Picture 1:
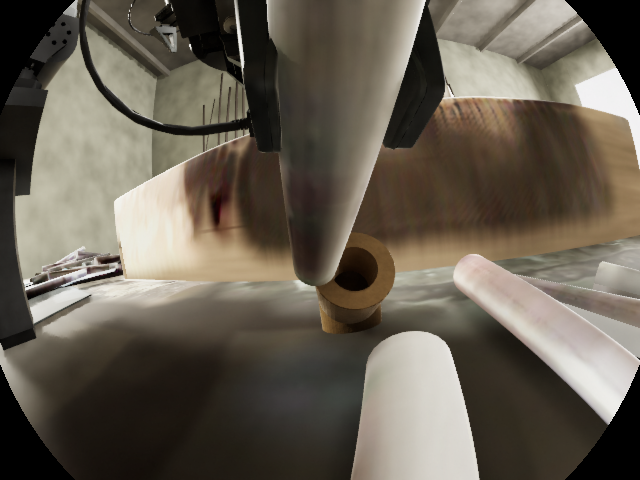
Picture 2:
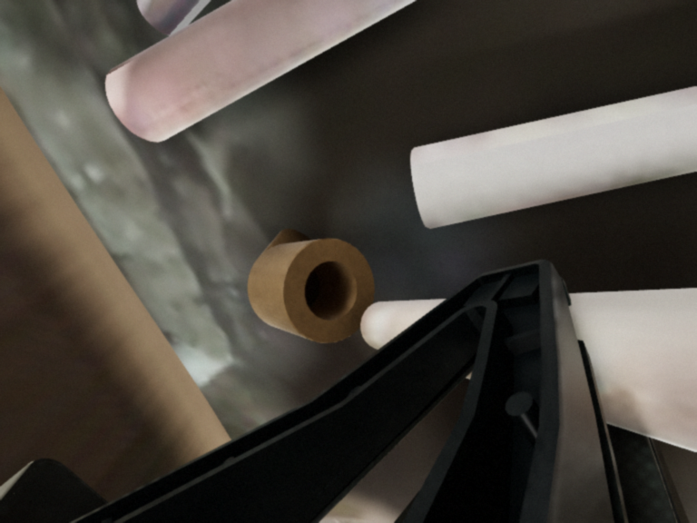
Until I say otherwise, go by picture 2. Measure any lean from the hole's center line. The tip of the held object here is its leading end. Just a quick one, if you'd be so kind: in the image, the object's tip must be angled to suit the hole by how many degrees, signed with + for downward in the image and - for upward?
-3°

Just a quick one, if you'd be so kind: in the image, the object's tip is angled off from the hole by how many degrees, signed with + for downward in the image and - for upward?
+3°

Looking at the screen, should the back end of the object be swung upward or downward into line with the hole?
downward

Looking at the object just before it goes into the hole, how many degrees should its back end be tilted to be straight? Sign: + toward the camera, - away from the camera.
-7°

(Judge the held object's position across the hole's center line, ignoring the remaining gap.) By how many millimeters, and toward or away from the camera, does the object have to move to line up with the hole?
11.7 mm toward the camera.

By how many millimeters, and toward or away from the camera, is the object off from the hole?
11.7 mm away from the camera.

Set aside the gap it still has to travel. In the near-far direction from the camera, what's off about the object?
It's too far from the camera.

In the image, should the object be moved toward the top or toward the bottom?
Top
